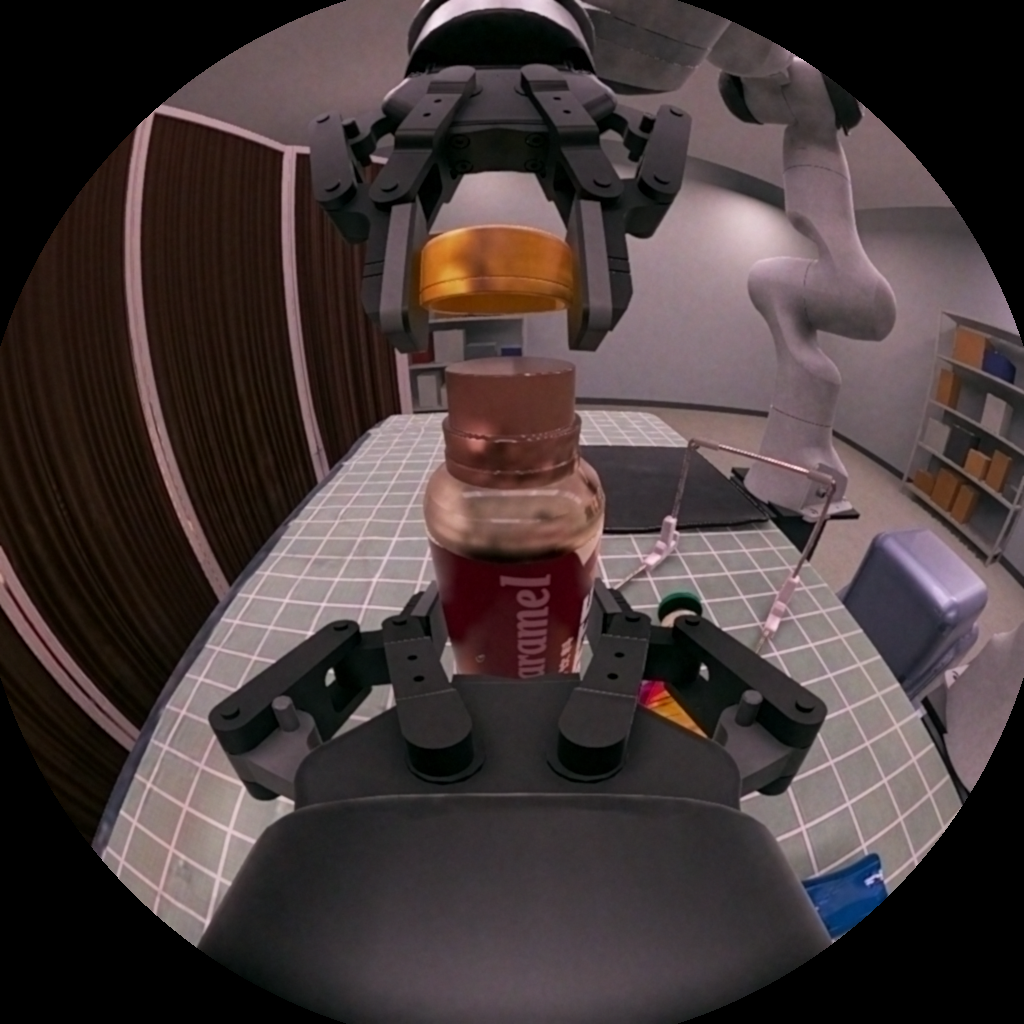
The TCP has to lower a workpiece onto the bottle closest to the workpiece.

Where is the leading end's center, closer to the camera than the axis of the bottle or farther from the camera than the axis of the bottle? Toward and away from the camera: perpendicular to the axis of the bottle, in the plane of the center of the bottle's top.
Farther
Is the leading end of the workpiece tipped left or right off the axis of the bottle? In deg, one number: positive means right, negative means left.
-1
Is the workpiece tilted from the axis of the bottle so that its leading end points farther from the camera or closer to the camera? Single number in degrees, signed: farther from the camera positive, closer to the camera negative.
-8
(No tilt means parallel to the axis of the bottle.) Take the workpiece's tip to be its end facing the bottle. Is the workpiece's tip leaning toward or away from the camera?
It's leaning toward the camera.
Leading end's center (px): (496, 305)
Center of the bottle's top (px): (510, 363)
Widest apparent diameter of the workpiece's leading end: 152 px
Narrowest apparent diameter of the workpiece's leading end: 23 px
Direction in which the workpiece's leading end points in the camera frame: [0.00, 0.92, 0.39]
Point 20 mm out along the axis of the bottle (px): (508, 288)
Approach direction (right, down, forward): [0.01, 0.86, 0.51]
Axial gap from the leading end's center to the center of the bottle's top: 15.7 mm
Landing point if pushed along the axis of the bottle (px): (498, 362)
